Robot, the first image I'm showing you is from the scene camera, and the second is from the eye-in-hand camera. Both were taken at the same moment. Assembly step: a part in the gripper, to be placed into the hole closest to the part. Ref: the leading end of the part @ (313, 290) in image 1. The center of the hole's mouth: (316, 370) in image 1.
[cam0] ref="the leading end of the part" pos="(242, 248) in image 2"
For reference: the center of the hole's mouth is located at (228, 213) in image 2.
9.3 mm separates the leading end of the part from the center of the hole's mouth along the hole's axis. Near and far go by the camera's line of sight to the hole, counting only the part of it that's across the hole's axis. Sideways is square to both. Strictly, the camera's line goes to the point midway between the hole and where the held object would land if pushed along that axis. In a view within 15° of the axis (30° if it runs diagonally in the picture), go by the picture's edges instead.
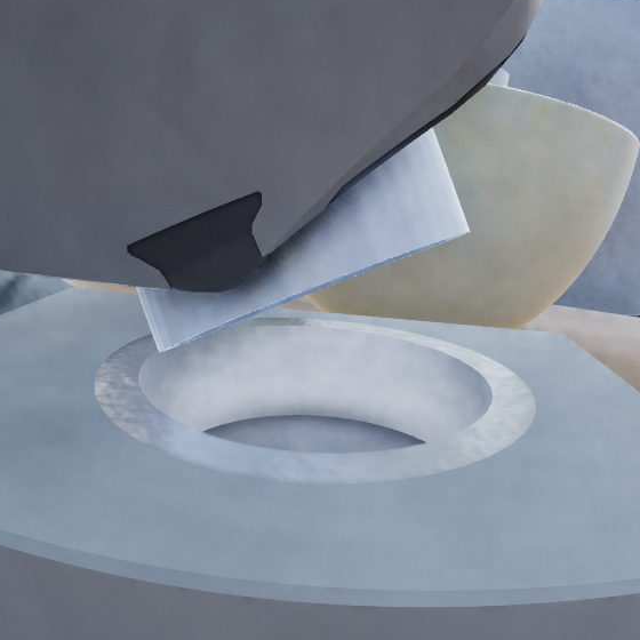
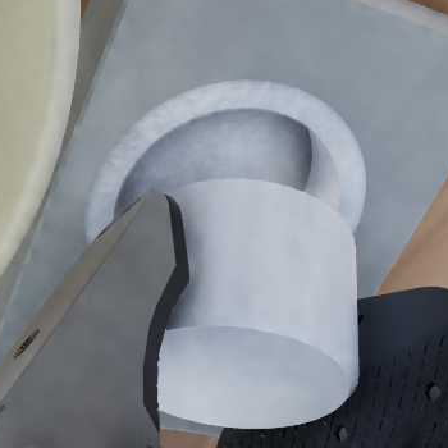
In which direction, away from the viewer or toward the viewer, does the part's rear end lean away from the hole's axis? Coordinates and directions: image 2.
Away

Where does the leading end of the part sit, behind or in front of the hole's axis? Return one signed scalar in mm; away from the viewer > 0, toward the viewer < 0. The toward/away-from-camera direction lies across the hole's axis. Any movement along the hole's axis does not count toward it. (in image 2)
+1

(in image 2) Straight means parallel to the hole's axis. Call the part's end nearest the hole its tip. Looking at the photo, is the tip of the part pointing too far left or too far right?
It's pointing too far right.

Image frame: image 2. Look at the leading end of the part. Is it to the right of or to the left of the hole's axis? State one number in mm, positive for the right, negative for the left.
0
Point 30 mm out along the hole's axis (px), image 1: (343, 102)
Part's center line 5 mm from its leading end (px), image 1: (298, 247)
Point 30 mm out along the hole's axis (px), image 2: (282, 325)
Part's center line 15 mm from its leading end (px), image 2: (236, 328)
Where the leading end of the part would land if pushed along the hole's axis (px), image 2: (227, 217)
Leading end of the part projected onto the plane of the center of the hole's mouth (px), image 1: (309, 370)
